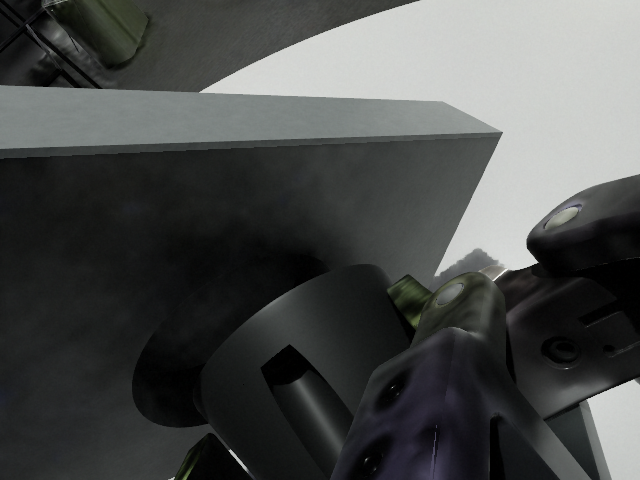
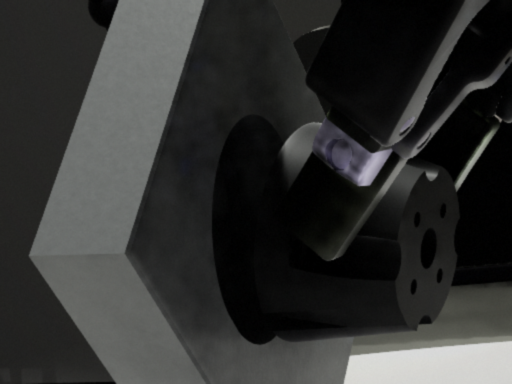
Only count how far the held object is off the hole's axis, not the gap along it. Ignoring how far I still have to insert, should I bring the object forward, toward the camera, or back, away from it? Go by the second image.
I should bring it forward.
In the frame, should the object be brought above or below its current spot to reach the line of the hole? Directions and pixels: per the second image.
Above
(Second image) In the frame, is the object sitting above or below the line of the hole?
Below
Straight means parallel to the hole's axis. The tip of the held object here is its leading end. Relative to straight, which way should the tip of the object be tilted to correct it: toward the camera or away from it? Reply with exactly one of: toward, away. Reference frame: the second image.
toward
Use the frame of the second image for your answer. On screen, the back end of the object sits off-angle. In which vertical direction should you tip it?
Up
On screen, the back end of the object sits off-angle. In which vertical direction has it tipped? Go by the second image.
Down
